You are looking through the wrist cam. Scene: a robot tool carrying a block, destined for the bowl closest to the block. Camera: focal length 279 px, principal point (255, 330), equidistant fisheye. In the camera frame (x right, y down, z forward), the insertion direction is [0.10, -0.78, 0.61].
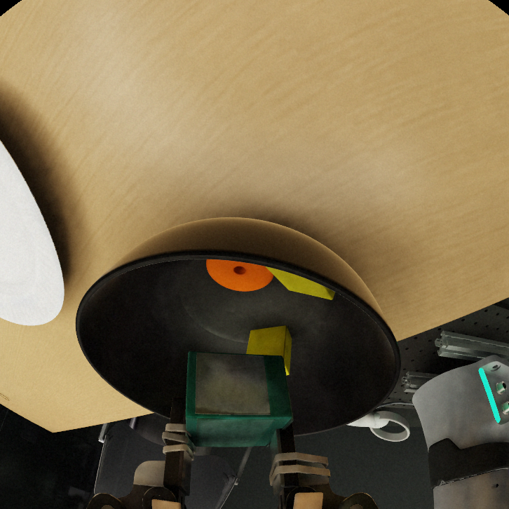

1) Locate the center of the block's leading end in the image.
(230, 376)
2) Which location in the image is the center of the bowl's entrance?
(230, 388)
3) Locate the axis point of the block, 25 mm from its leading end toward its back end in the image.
(232, 430)
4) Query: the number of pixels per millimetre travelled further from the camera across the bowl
0.8
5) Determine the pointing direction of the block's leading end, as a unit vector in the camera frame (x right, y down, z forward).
[-0.08, -0.79, 0.61]
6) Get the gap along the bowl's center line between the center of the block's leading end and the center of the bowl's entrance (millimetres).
5.7 mm
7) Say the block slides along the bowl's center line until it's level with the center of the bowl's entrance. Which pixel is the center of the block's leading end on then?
(232, 365)
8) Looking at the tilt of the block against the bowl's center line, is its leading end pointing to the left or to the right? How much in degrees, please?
left, 10 degrees
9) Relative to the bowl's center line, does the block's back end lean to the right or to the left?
right
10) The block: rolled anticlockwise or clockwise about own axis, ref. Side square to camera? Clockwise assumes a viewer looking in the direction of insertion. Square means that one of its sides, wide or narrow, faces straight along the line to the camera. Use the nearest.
clockwise
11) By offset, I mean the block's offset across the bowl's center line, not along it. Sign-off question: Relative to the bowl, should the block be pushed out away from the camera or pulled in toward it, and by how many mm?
Out away from the camera, 24.0 mm
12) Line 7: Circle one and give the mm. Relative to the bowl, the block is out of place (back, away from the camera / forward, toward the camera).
Forward, toward the camera, 24.0 mm
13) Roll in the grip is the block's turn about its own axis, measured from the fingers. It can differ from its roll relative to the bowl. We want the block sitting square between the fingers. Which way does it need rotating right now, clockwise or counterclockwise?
It needs rotating counterclockwise, by 8°.
